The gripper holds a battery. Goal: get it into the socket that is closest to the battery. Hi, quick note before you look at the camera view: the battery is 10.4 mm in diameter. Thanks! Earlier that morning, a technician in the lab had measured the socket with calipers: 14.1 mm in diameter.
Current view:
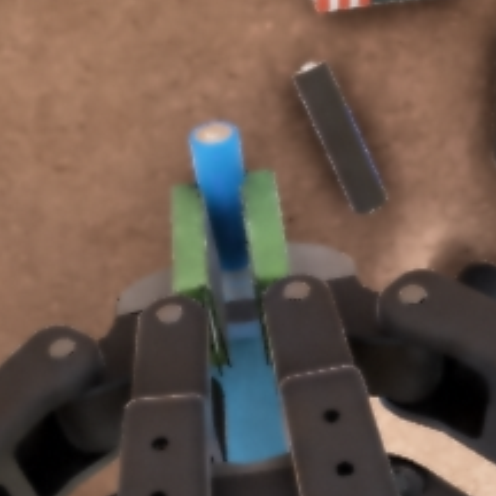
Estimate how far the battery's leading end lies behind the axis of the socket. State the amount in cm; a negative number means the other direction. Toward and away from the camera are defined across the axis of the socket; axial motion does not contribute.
0.24

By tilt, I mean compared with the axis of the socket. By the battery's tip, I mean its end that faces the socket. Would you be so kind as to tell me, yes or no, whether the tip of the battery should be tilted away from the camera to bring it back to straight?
No

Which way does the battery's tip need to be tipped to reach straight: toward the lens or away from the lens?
Toward the lens, by 21°.
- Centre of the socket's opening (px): (242, 310)
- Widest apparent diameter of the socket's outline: 59 px
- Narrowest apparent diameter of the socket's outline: 23 px
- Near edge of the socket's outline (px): (243, 322)
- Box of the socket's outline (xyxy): [212, 298, 271, 322]
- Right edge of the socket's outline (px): (271, 307)
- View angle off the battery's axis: 48°
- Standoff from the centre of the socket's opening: 0.60 cm
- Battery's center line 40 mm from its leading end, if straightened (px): (220, 123)
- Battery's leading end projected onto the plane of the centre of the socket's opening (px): (240, 306)
